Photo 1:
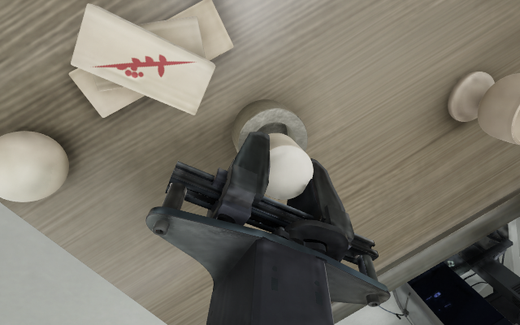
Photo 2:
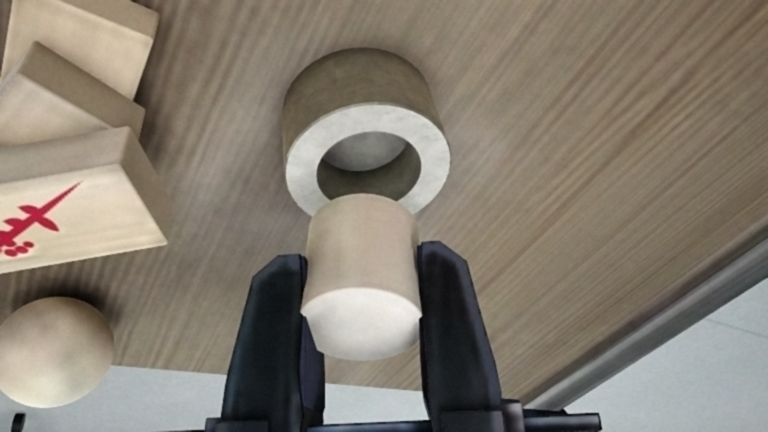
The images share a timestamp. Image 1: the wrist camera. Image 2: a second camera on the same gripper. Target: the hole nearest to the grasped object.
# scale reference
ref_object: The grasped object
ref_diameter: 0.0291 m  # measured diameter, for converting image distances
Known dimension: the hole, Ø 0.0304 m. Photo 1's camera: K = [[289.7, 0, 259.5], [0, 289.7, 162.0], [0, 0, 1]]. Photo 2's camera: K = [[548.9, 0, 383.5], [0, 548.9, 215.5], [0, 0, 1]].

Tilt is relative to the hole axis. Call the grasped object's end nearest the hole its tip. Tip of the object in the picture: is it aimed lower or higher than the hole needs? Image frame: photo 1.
lower

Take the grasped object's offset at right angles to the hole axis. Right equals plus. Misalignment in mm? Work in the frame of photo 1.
-4.8 mm

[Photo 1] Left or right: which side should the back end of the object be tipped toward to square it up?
Right

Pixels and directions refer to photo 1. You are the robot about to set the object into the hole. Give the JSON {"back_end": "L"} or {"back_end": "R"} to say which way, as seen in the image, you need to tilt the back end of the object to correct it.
{"back_end": "R"}

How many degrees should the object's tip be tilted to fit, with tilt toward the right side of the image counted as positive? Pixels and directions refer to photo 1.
-6°
